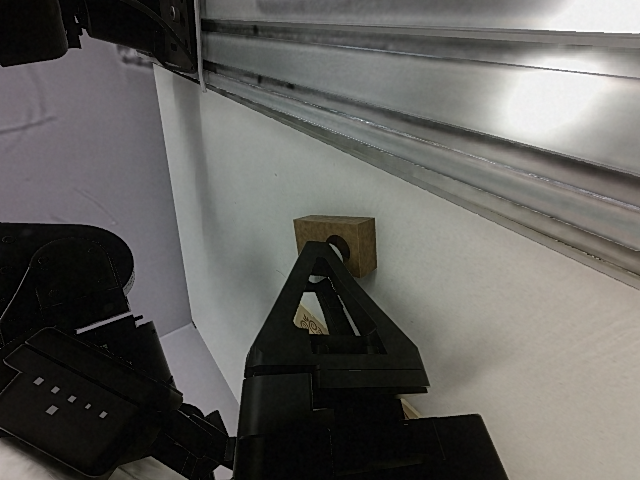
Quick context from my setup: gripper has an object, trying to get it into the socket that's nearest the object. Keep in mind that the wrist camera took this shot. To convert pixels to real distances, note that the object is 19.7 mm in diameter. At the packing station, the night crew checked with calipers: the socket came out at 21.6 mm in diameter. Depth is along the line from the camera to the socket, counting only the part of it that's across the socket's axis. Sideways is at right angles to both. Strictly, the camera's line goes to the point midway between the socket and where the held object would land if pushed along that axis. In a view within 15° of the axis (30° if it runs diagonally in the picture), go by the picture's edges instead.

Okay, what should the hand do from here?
Tilt the object's rear end 7° toward the viewer, pivoting on its leading end. Shift the object 2.8 mm toward the top of the picture and 4.3 mm toward the viewer. Then push it straight in.
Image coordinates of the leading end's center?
[332, 256]
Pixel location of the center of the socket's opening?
[337, 250]
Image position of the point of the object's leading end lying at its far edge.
[325, 260]
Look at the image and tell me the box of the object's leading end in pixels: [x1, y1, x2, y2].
[322, 243, 343, 270]
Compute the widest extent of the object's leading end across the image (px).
29
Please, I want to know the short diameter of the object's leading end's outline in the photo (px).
17
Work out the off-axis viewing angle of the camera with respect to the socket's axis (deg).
45
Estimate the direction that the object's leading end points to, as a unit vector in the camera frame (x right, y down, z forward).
[0.75, -0.34, 0.57]
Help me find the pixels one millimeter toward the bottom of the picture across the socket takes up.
1.5
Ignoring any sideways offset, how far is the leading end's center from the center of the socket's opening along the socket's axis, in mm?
2.4 mm
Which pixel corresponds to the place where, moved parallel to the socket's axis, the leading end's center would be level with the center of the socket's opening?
[334, 255]
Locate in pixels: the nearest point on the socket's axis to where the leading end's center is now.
[334, 251]
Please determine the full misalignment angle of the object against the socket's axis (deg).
8
